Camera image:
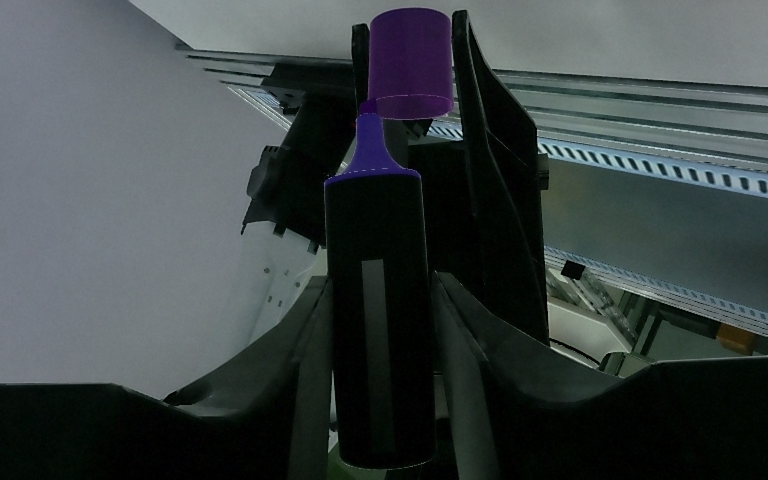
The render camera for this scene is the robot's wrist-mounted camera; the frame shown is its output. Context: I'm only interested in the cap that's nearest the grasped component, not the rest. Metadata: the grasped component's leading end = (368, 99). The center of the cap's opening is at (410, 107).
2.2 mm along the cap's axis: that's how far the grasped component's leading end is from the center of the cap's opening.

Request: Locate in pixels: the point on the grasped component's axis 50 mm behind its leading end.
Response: (377, 263)

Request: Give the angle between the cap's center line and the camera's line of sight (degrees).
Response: 61.8°

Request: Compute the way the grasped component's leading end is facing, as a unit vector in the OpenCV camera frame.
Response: [-0.06, -0.96, 0.27]

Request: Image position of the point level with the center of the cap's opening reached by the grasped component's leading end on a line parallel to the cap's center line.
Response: (368, 92)

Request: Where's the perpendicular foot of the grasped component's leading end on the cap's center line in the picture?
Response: (410, 113)

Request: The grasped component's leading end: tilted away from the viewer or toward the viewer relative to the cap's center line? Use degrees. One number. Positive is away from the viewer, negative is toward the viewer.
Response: 0.6

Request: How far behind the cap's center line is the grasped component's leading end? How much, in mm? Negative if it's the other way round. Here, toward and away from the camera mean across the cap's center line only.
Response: -9

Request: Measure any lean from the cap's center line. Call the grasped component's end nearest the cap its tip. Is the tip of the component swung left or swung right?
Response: It's swung left.

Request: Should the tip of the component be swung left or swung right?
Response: It should be swung right.

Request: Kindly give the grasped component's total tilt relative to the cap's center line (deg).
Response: 4.1°
